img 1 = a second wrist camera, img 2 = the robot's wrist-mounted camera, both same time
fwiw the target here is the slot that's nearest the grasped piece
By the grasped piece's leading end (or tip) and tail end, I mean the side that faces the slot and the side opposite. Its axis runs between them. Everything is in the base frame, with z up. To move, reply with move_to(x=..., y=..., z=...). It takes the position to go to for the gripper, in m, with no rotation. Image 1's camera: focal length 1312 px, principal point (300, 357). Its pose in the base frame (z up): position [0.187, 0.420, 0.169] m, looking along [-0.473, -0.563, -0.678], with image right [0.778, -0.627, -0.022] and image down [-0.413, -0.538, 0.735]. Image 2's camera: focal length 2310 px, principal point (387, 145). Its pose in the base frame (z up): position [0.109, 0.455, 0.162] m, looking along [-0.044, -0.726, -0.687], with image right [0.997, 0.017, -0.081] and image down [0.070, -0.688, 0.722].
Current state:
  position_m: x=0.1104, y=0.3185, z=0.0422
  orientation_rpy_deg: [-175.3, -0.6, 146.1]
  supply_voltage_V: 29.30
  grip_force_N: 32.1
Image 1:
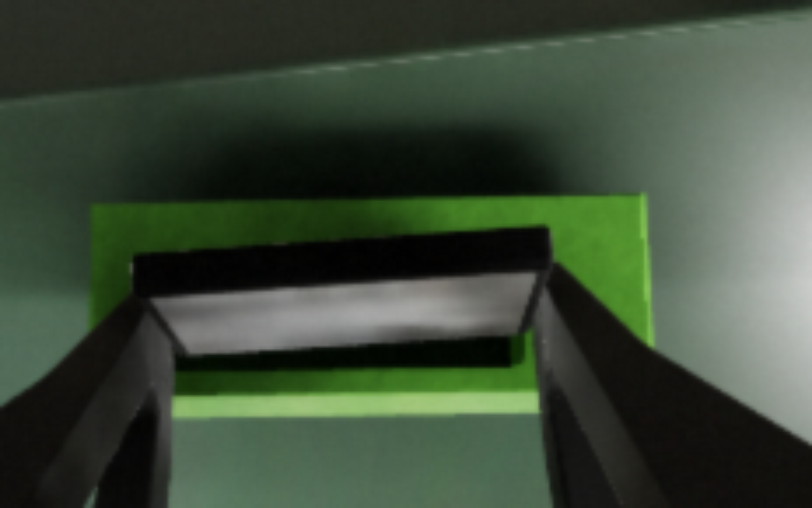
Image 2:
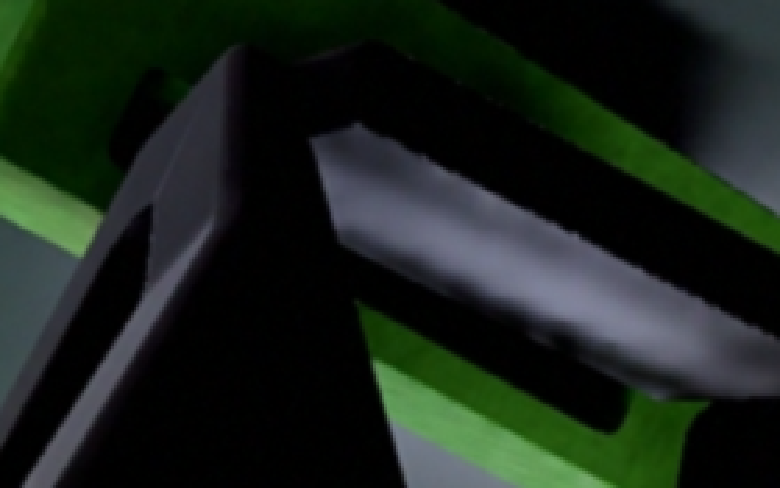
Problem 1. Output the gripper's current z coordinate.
0.0422 m

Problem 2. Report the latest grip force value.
32.1 N

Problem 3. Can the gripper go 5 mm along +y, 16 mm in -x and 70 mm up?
move_to(x=0.0944, y=0.3235, z=0.1122)
